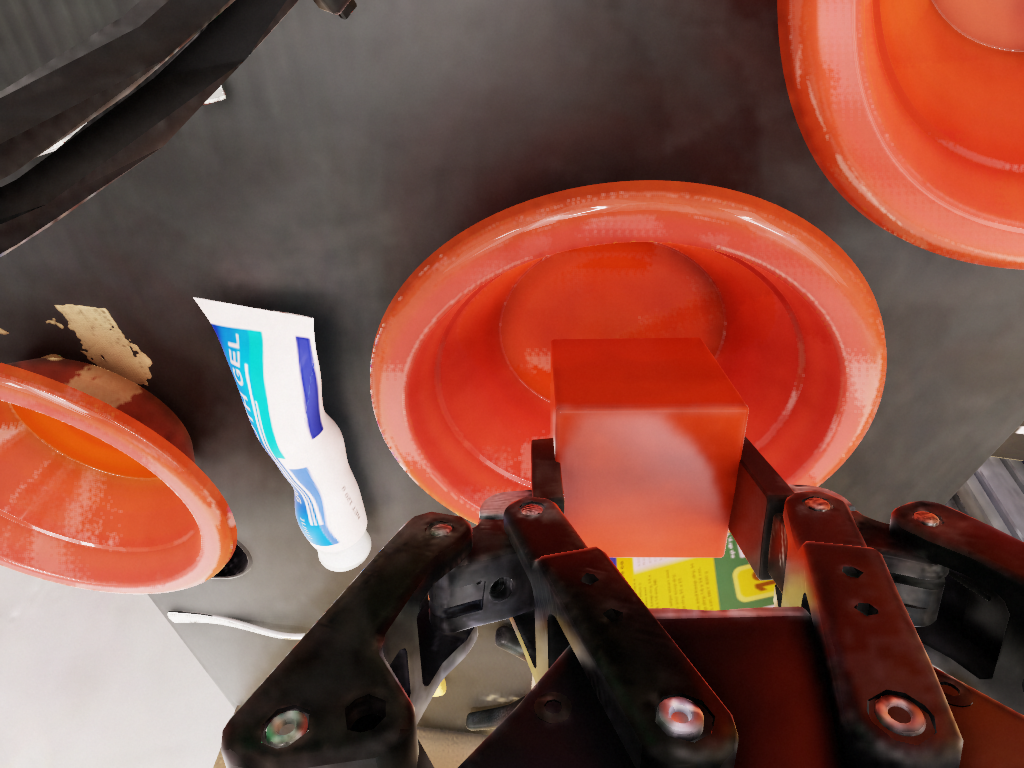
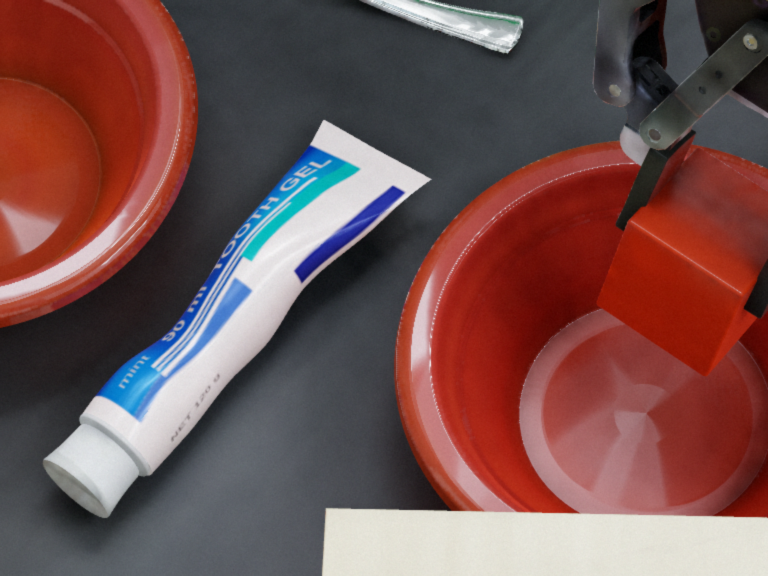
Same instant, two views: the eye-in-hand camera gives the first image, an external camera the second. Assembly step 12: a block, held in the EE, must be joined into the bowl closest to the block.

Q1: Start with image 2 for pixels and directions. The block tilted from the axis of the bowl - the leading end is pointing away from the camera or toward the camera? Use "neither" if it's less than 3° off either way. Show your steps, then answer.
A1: Leading end at [684, 303]
30 mm back along its center line: [707, 248]
If it were straight, that would be at [689, 262]
The difference has a component of 17.6 px away from the camera
At about 2.6 px/mm, that's 17.6 / 2.6 = 6.8 mm
Its rear end leans asin(6.8 / 30) = 13° that way, so its leading end points toward the camera
=> Toward
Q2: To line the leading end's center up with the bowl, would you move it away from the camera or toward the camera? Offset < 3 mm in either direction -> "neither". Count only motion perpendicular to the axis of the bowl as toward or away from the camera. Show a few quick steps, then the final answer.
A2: Image 2: leading end at [684, 303], bowl at [650, 354]
Image 1: leading end at [621, 404], bowl at [614, 425]
Let g be the gap along the axis, d the offset away from image 2's camera, and s the offset to the right in image 2
s ≈ 9.7 mm
In image 2 it looks 19.1 mm out along the axis: 0.44 g + 0.9 d - 0.01 s = 19.1
In image 1 it looks -6.8 mm out along the axis: 0.73 g - 0.63 d - 0.25 s = -6.8
Solving: g = 8.7 mm, d = 17.1 mm
=> Toward
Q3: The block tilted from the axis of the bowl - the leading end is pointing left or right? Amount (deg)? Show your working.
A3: Leading end at [684, 303]
30 mm back along its center line: [707, 248]
If it were straight, that would be at [689, 262]
The difference has a component of 16.9 px right
At about 2.98 px/mm, that's 16.9 / 2.98 = 5.7 mm
Its rear end leans asin(5.7 / 30) = 11° that way, so its leading end points left
=> Left, 11°
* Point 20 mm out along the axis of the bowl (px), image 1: [616, 469]
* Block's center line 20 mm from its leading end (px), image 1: [630, 436]
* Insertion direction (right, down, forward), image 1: [0.08, -0.68, 0.73]
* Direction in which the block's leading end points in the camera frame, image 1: [0.03, -0.44, 0.90]
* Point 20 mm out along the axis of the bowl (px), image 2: [652, 329]
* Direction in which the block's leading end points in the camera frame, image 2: [-0.18, 0.62, 0.77]
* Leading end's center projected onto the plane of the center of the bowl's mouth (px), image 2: [682, 314]
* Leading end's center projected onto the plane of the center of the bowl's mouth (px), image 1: [620, 385]
